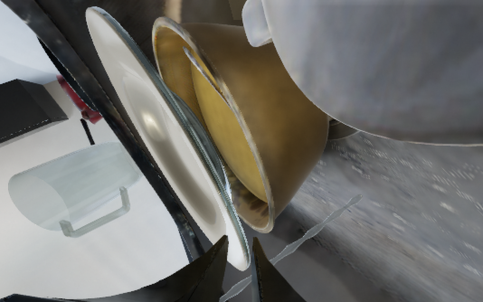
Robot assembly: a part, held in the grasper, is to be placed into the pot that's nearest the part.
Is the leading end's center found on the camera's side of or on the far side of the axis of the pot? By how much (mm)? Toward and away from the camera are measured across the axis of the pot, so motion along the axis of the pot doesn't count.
Unclear from this view: somewhere between 18 mm to the camera's side and 3 mm to the far side. A closer look or another angle would help.
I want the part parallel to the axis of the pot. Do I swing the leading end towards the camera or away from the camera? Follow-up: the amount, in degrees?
7° towards
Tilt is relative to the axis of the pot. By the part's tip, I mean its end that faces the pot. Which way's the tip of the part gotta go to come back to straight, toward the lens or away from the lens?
Toward
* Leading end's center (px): (195,152)
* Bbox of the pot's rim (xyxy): [156, 27, 268, 229]
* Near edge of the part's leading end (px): (214,142)
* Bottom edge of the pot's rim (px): (248,223)
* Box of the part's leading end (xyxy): [162, 89, 232, 203]
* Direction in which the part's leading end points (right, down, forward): [0.79, -0.52, 0.33]
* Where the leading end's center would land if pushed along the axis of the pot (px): (207,146)
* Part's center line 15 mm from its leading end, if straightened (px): (181,160)
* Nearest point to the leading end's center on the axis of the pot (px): (194,152)
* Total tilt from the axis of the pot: 7°
